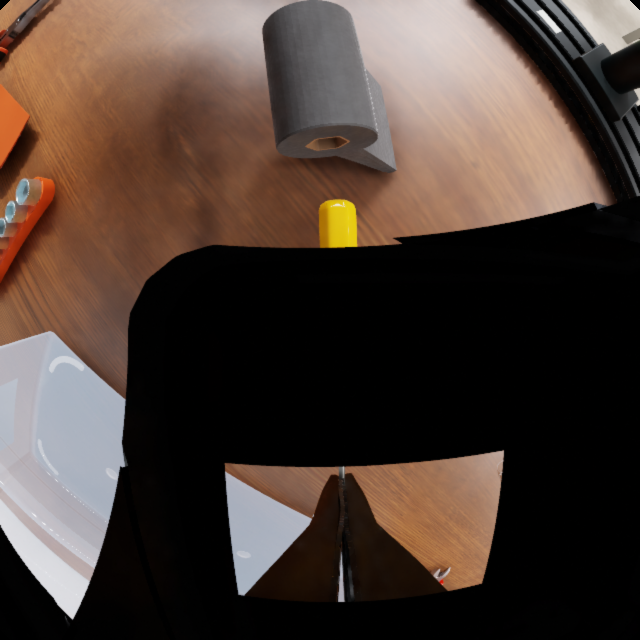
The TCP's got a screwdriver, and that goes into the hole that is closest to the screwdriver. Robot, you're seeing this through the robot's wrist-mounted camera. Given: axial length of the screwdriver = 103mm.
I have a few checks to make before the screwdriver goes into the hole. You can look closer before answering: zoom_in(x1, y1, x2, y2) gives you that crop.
zoom_in(250, 110, 410, 270)
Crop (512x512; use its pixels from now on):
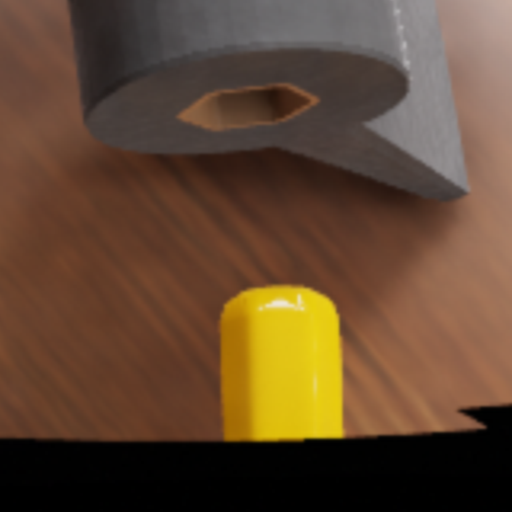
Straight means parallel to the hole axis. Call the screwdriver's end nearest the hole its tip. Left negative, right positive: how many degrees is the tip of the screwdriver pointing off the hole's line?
6°
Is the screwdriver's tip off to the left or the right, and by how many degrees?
The right, 6°
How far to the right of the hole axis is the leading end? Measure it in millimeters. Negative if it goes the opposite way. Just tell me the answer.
0.3
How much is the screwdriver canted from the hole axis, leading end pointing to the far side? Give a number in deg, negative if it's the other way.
3
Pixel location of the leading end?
[278, 289]
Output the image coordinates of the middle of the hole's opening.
[248, 108]
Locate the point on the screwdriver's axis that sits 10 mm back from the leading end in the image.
[282, 405]
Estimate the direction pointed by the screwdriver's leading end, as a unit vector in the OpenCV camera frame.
[-0.03, -0.98, -0.20]
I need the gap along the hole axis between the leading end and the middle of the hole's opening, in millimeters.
17.4 mm
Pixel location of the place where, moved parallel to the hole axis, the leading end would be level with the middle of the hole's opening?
[250, 98]
